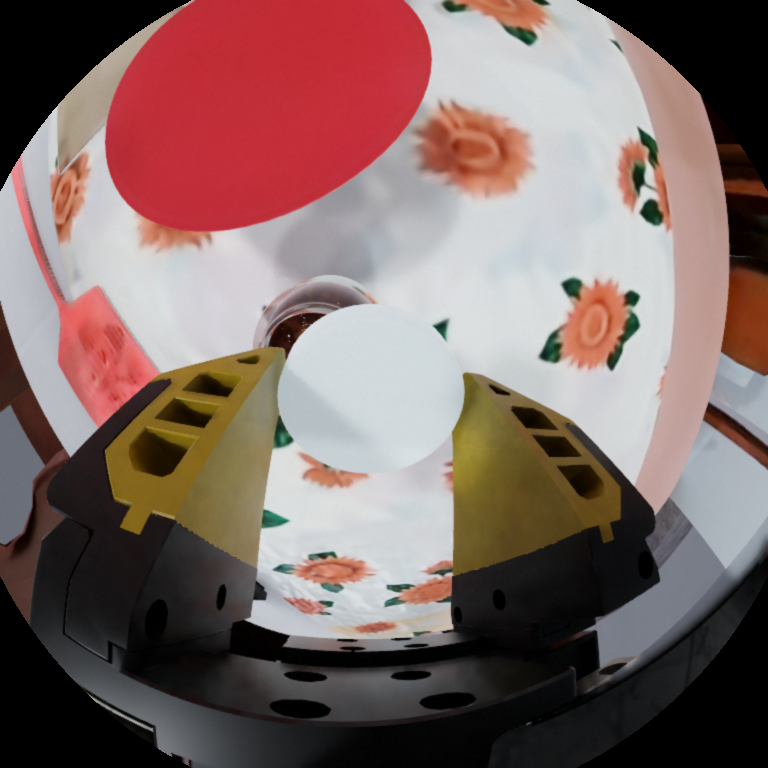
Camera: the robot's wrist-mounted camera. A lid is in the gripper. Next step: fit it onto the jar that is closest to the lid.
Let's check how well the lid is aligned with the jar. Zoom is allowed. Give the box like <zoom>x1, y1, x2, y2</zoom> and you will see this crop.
<zoom>130, 190, 530, 590</zoom>
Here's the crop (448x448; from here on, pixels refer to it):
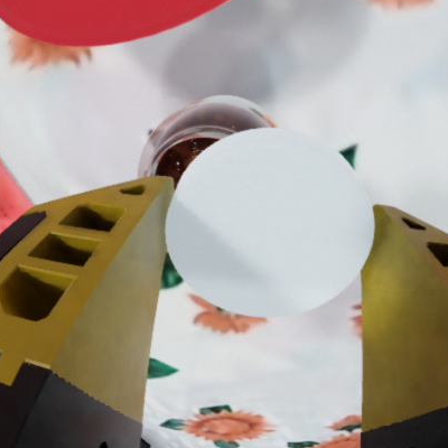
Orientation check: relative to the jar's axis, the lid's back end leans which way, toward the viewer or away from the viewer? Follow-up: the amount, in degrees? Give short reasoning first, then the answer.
Leading end at (269, 223)
10 mm back along its center line: (271, 244)
If it were straight, that would be at (270, 241)
The difference has a component of 3.0 px away from the viewer
At about 3.34 px/mm, that's 3.0 / 3.34 = 0.9 mm
Its back end leans asin(0.9 / 10) = 5° that way, so its leading end points toward the viewer
So: away, 5 deg
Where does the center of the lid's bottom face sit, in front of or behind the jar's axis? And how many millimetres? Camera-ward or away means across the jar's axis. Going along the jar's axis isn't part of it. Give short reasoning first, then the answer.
Leading end at (269, 223), jar at (205, 201)
Gap along the axis ≈ 25.3 mm
Pushed straight on, it lands at (267, 191)
Its miss has a component of 19.9 px toward the viewer
Scale that way ≈ 2.57 px/mm
Offset = 19.9 / 2.57 = 7.7 mm
So: in front, 7.7 mm
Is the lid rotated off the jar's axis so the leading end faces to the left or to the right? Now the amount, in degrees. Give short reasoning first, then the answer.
Leading end at (269, 223)
10 mm back along its center line: (271, 244)
If it were straight, that would be at (270, 241)
The difference has a component of 1.0 px to the right
At about 3.79 px/mm, that's 1.0 / 3.79 = 0.3 mm
Its back end leans asin(0.3 / 10) = 2° that way, so its leading end points to the left
So: left, 2 deg
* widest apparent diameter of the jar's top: 139 px
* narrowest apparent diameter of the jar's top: 127 px
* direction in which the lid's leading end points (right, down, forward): [-0.08, -0.52, 0.85]
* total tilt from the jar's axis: 5 deg
